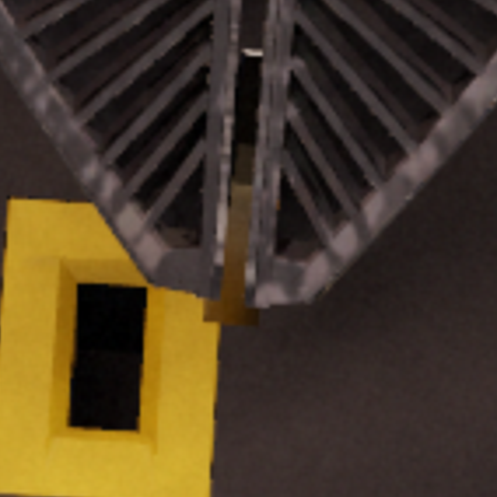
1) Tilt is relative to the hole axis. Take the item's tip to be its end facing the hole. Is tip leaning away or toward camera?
away

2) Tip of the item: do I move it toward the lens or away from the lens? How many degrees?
Toward the lens, 5.3°

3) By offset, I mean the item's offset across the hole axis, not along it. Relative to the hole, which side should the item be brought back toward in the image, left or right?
Left

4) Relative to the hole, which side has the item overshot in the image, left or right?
Right

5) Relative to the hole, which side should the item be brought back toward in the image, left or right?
Left

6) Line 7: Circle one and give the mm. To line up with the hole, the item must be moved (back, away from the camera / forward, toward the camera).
Forward, toward the camera, 1 mm
